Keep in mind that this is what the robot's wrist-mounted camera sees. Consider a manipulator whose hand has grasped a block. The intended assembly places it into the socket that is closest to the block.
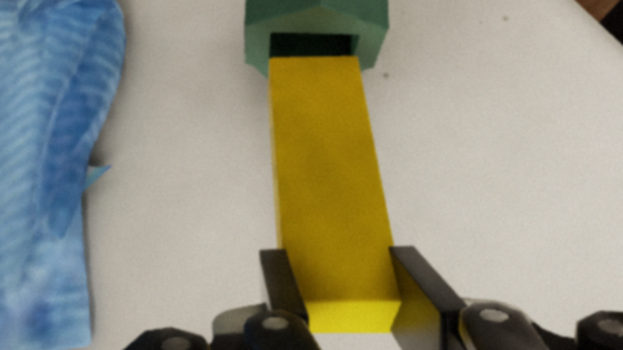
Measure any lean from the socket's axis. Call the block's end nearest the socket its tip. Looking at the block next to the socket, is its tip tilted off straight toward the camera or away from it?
Its tip is tilted off away from the camera.

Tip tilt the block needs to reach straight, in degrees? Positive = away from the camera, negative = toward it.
-17°

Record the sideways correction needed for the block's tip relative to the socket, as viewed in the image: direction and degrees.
Right, 5°

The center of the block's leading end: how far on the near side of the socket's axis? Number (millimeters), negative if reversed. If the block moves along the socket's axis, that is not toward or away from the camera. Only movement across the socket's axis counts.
3.6

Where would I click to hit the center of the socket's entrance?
(312, 48)

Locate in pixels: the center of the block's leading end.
(310, 75)

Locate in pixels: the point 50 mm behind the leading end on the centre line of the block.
(327, 205)

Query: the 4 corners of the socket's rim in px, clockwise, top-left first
(270, 32), (360, 34), (351, 62), (268, 60)

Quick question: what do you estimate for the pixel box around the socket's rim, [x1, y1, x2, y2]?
[268, 32, 360, 62]

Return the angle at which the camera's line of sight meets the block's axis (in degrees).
46°

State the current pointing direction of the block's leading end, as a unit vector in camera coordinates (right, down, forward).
[0.01, -0.76, 0.65]

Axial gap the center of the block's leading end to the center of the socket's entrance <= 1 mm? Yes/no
no

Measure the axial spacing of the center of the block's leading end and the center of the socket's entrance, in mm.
12.3 mm

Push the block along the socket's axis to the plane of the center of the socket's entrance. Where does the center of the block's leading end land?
(311, 42)

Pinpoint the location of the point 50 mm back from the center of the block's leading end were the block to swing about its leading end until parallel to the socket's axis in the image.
(309, 227)

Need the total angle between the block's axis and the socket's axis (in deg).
18°
